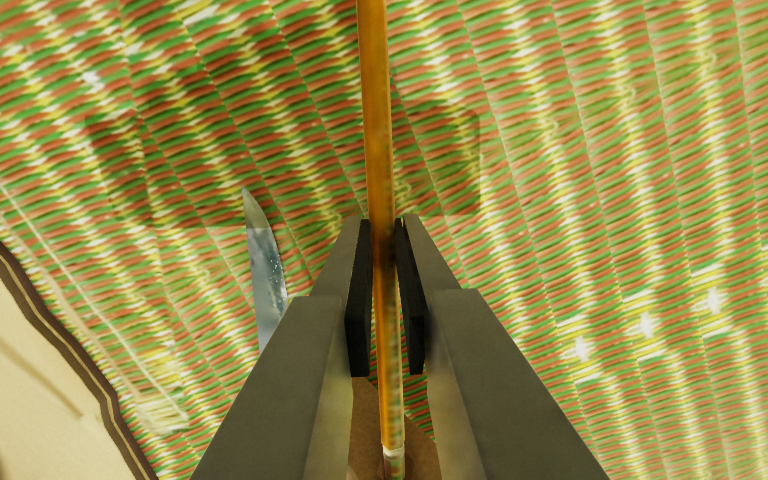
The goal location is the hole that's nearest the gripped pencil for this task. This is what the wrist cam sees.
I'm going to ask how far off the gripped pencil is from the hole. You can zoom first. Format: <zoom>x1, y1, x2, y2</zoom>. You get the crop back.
<zoom>320, 380, 420, 480</zoom>
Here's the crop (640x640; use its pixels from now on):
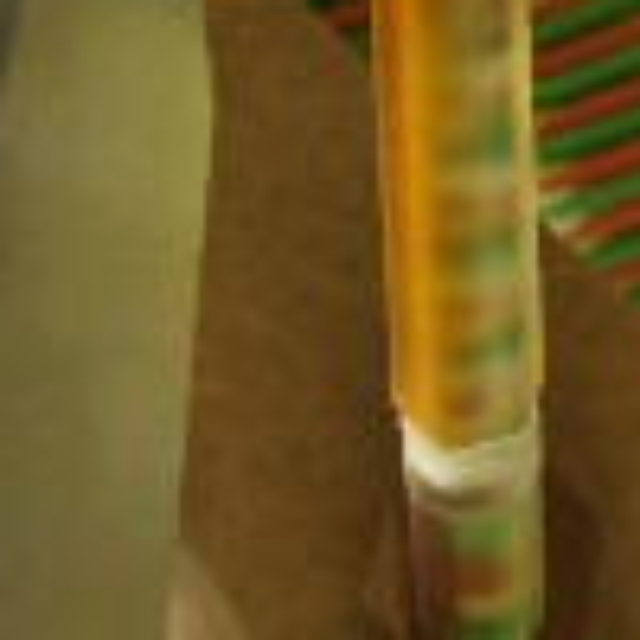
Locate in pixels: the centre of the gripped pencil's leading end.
(480, 615)
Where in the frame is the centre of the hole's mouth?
(485, 559)
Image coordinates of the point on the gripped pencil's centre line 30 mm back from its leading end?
(455, 110)
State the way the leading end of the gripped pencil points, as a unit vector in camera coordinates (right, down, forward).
[0.05, 0.99, 0.16]
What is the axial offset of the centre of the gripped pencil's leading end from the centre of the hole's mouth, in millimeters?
2 mm
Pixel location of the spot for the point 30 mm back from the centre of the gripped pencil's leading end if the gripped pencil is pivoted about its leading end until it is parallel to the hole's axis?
(458, 134)
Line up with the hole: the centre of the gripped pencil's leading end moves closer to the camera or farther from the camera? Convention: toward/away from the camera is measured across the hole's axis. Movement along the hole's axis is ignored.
farther
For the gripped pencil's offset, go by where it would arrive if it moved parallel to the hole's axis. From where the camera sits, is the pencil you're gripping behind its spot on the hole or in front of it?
In front
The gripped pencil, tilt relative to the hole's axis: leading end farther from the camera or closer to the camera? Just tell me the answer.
closer
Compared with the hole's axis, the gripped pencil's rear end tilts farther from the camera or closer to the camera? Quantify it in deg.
farther, 3°
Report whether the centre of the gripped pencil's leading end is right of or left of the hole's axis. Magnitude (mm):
0 mm
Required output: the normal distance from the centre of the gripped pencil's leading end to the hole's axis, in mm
4 mm
